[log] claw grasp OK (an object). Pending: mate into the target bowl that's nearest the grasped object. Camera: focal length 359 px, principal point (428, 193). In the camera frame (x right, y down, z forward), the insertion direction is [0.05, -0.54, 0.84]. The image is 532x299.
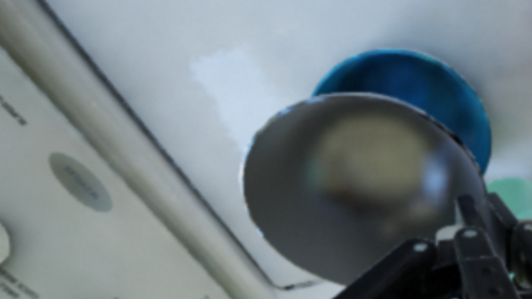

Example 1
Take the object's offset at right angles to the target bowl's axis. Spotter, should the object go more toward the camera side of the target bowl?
Yes
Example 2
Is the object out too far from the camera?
Yes
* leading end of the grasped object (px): (377, 163)
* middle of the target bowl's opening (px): (398, 146)
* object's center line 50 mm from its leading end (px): (363, 212)
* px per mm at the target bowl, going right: 1.7
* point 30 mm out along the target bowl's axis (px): (391, 170)
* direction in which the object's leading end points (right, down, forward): [0.02, -0.55, 0.83]
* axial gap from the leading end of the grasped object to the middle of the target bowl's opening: 4 mm
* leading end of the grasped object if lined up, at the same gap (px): (397, 149)
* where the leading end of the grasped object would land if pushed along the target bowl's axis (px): (378, 160)
